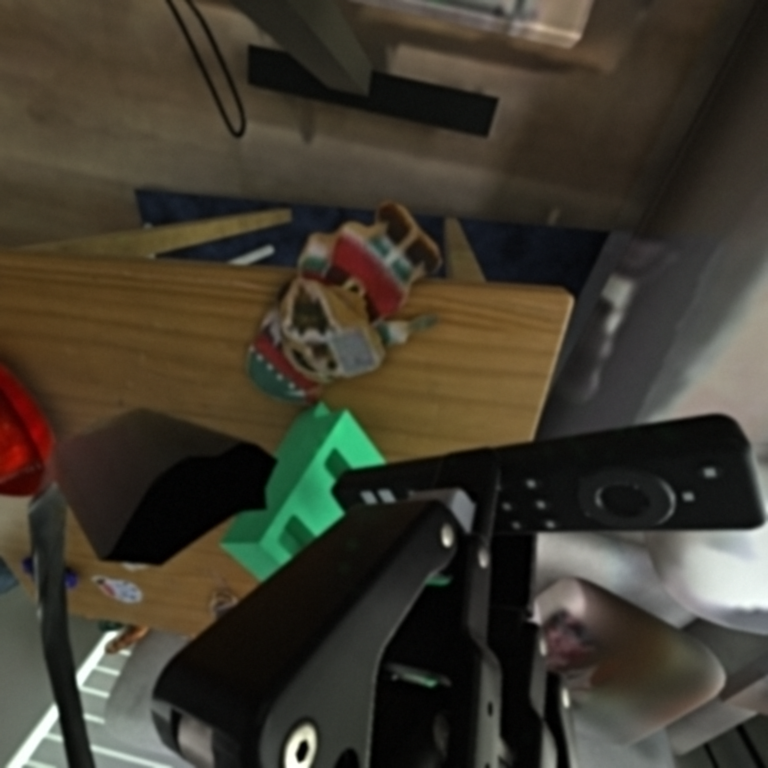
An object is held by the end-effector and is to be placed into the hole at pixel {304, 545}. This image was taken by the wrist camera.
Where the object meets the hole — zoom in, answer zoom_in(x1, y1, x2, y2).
zoom_in(190, 280, 640, 730)
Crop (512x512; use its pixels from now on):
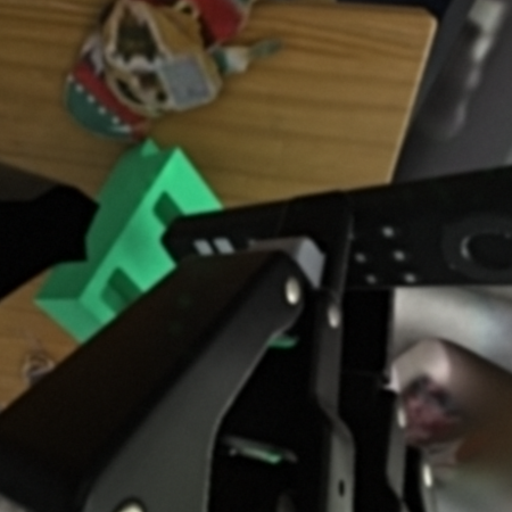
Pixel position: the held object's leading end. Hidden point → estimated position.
[180, 253]
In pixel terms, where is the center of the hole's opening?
[130, 302]
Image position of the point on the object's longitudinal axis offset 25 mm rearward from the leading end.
[224, 249]
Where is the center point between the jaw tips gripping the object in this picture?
[341, 233]
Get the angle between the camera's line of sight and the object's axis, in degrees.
47
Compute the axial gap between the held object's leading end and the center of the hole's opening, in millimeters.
26.6
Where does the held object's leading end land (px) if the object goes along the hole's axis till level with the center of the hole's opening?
[140, 257]
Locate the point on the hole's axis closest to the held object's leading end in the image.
[172, 302]
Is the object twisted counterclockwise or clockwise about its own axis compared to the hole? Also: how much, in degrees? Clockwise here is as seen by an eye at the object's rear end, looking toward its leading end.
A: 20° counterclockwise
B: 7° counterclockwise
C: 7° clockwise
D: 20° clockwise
C
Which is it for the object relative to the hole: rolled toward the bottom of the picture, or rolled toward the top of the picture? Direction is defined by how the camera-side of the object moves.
up
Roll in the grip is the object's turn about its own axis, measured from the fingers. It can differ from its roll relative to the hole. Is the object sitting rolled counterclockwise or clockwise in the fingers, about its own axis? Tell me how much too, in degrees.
6° clockwise
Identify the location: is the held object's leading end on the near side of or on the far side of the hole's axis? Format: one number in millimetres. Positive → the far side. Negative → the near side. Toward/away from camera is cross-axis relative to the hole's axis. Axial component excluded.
5.8
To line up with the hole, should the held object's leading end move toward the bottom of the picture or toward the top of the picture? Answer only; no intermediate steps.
down
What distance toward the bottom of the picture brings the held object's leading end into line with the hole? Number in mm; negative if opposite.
19.8
